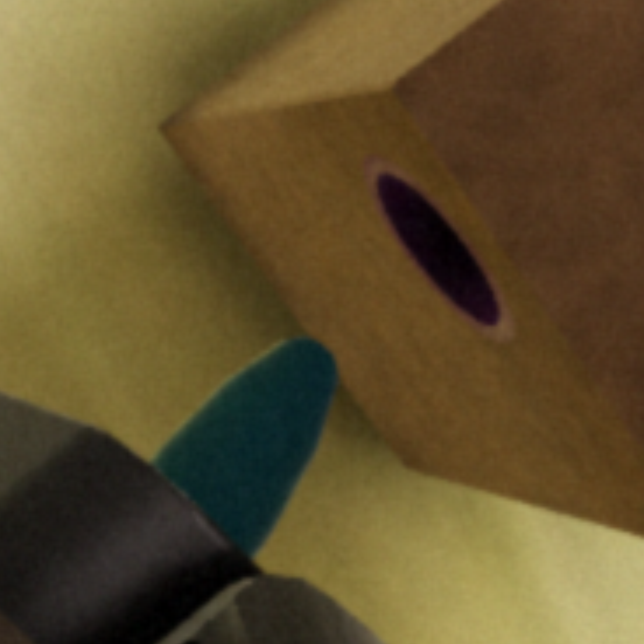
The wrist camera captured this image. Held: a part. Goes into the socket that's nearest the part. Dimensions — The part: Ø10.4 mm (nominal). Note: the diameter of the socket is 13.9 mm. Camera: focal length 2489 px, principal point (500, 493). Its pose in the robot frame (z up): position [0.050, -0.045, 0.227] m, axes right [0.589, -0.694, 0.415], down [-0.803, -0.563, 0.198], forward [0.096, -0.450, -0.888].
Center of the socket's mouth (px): (437, 250)
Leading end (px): (317, 351)
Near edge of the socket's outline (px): (457, 234)
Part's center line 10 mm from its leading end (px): (240, 456)
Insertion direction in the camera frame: [0.75, -0.62, 0.21]
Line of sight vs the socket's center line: 75 degrees
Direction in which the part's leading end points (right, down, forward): [0.52, -0.77, 0.38]
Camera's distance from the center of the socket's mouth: 18.4 cm
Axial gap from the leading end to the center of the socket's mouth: 11.8 mm
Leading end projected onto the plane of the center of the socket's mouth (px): (440, 253)
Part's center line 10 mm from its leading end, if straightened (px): (209, 436)

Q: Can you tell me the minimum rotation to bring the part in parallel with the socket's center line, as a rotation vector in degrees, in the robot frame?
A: [-4, -16, -9]

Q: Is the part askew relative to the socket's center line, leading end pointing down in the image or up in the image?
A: Up

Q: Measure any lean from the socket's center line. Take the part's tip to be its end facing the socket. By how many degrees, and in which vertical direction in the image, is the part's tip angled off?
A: 14° up

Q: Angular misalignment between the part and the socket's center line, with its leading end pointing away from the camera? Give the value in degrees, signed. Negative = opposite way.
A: 13

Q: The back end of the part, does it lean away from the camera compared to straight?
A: No

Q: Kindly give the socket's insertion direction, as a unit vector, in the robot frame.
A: [0.96, -0.27, 0.00]

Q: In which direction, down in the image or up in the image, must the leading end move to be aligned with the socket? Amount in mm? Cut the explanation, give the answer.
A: Up, 0.4 mm

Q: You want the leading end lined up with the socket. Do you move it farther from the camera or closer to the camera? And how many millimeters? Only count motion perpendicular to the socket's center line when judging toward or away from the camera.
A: Farther, 0.1 mm
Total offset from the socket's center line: 0.4 mm
